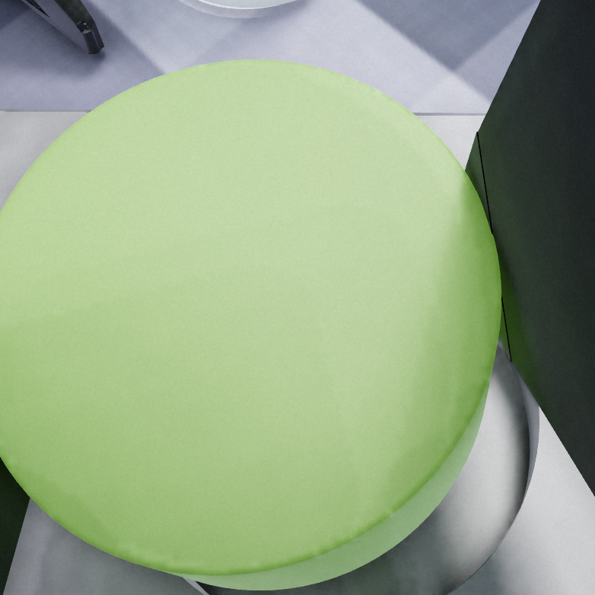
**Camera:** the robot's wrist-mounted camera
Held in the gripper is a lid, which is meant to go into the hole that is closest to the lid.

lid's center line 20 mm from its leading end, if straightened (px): (226, 275)
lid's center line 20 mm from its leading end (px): (224, 289)
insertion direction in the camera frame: [0.18, 0.49, 0.85]
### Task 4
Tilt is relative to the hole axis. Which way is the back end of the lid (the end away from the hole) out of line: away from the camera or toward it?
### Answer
Toward it
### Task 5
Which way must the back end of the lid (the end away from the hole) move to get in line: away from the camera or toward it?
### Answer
Away from the camera
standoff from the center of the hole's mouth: 16.9 mm
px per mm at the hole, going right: 7.9
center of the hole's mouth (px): (318, 400)
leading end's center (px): (260, 351)
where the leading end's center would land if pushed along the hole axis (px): (282, 398)
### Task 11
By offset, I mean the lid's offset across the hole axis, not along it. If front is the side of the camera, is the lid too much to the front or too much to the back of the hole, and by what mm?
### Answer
Too much to the back, 2.0 mm.
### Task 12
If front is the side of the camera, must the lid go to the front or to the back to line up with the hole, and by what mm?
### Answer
To the front, 2.0 mm.
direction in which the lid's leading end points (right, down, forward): [0.19, 0.43, 0.88]
